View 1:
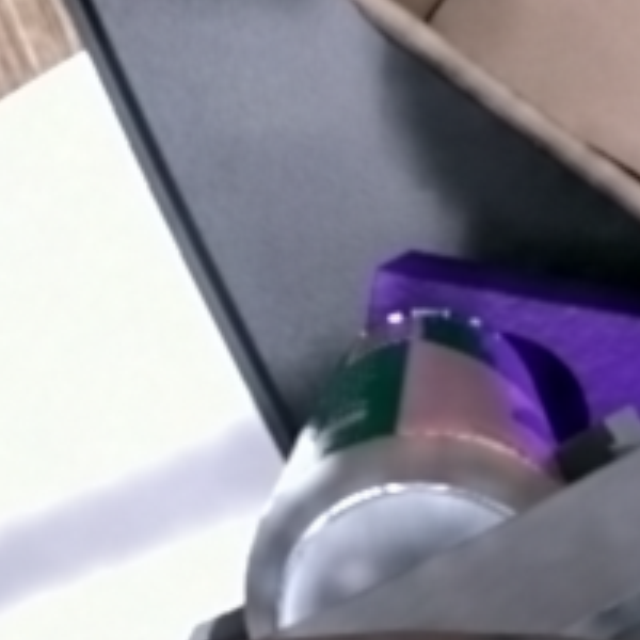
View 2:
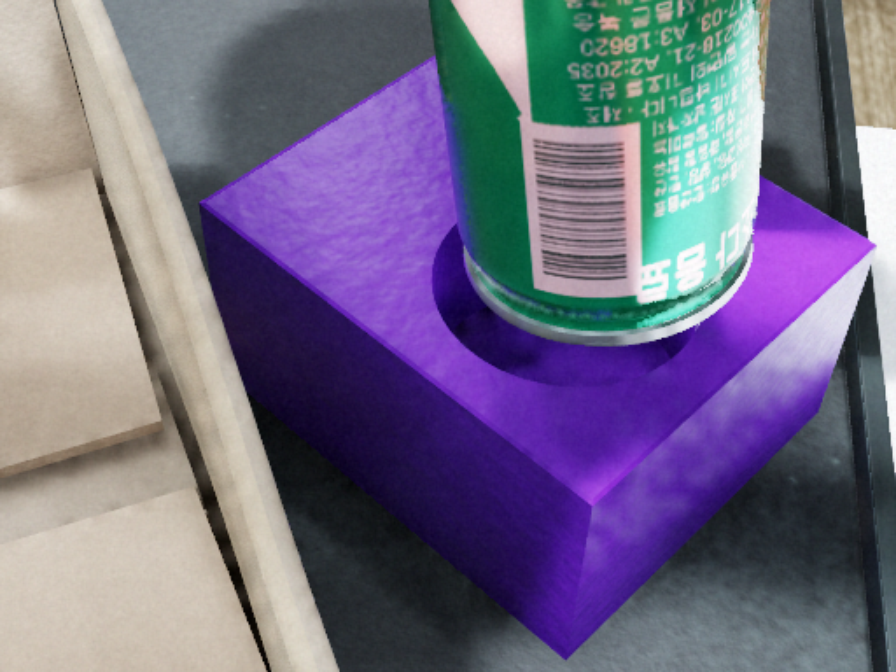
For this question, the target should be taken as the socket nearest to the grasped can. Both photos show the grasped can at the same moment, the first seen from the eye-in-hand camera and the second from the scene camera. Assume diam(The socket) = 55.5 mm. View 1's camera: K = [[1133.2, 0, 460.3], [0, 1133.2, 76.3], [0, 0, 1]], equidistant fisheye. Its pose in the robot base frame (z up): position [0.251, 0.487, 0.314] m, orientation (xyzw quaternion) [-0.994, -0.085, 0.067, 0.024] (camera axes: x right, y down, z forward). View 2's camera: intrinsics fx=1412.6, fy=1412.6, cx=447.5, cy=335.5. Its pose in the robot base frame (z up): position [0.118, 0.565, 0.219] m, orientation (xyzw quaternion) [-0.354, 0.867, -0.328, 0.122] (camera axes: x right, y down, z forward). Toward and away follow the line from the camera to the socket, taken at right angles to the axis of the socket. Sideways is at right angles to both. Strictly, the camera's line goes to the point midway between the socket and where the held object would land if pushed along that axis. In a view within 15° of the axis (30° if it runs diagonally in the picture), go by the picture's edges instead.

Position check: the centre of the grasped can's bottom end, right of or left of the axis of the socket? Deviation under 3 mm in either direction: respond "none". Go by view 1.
left
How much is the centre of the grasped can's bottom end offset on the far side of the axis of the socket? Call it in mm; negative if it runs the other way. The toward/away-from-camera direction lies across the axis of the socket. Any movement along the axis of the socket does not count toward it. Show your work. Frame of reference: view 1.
View 1: leading end at [430, 409], socket at [489, 429]
View 2: leading end at [606, 246], socket at [568, 280]
Let g be the gap along the axis, d the offset away from view 1's camera, and s the offset to the right in view 1
s ≈ -16.1 mm
In view 1 it looks 1.2 mm out along the axis: 0.27 g + 0.96 d + 0.09 s = 1.2
In view 2 it looks 6.9 mm out along the axis: 0.69 g + 0.44 d + 0.58 s = 6.9
Solving: g = 26.5 mm, d = -4.7 mm
Answer: -4.7
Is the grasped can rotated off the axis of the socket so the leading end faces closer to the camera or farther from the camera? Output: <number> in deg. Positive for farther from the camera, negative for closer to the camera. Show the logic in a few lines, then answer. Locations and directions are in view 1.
Leading end at [430, 409]
50 mm back along its center line: [428, 463]
If it were straight, that would be at [393, 463]
The difference has a component of 16.4 px closer to the camera
At about 4.47 px/mm, that's 16.4 / 4.47 = 3.7 mm
Its rear end leans asin(3.7 / 50) = 4° that way, so its leading end points farther from the camera
Answer: 4
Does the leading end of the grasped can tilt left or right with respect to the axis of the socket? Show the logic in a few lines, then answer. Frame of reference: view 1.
Leading end at [430, 409]
50 mm back along its center line: [428, 463]
If it were straight, that would be at [393, 463]
The difference has a component of 30.3 px right
At about 4.8 px/mm, that's 30.3 / 4.8 = 6.3 mm
Its rear end leans asin(6.3 / 50) = 7° that way, so its leading end points left
Answer: left
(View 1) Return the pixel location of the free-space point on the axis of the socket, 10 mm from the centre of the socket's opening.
[485, 438]
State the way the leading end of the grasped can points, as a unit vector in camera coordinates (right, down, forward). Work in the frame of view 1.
[-0.02, 0.07, 1.00]
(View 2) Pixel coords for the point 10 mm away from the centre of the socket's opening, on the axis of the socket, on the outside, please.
[572, 245]
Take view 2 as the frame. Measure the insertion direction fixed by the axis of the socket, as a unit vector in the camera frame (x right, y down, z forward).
[-0.02, 0.66, 0.75]
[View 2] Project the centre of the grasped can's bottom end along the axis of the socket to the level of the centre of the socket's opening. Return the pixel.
[592, 341]
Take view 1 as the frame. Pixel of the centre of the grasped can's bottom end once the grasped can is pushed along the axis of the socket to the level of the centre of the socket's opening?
[445, 387]
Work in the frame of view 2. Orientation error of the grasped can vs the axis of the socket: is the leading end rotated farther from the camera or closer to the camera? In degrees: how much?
3° closer
